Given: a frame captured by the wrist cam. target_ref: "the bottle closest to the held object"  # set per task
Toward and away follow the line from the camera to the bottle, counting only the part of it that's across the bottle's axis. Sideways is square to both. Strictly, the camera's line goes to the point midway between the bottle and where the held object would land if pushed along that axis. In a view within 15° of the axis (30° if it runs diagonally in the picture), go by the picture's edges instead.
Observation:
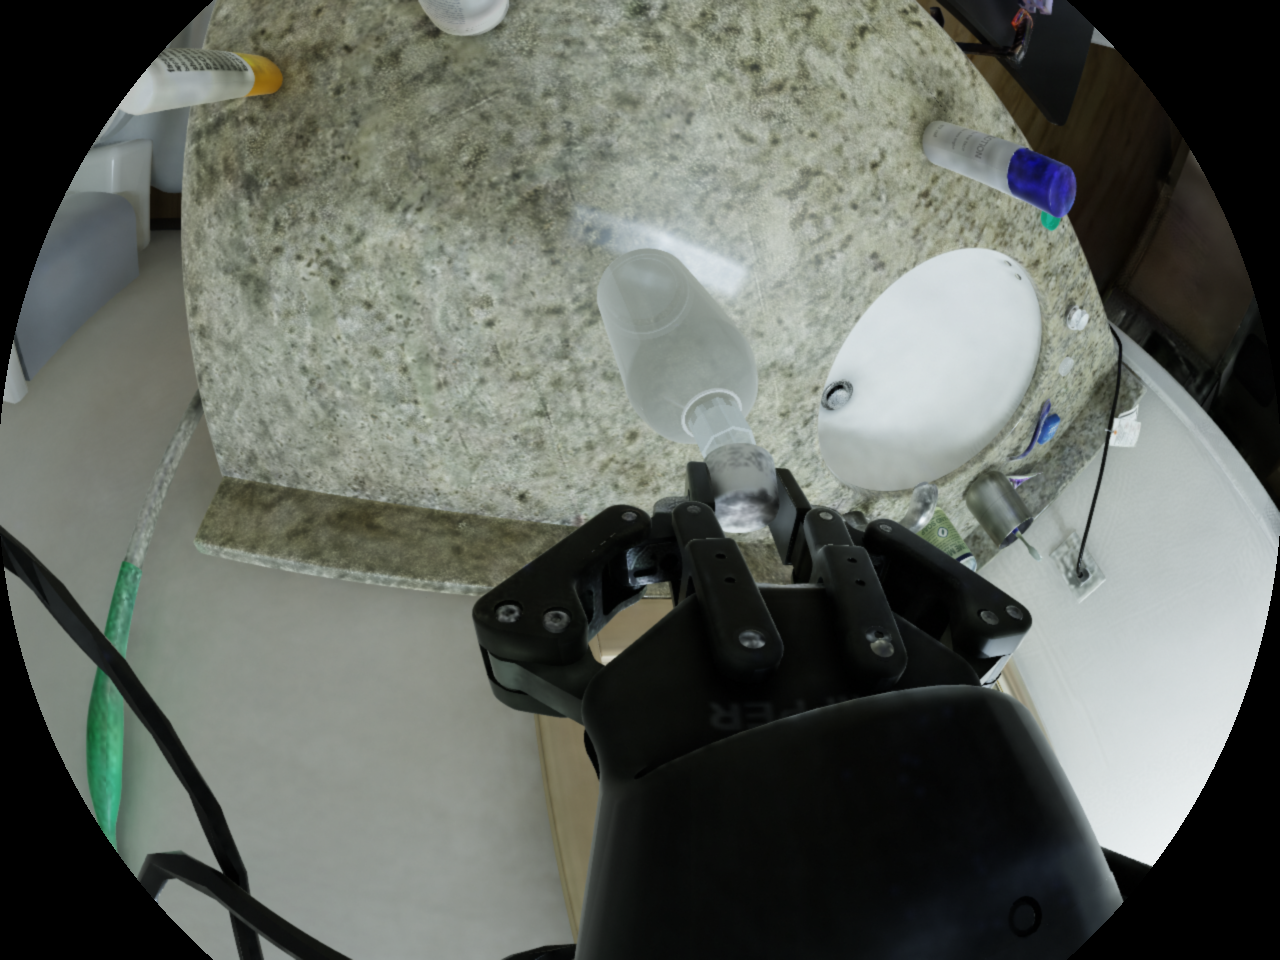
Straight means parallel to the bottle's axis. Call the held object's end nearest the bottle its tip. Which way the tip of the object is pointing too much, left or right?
It points too much to the right.

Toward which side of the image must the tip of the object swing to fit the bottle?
Left

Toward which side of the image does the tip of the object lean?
Right

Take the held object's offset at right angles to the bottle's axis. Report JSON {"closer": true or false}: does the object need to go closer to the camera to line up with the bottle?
{"closer": true}
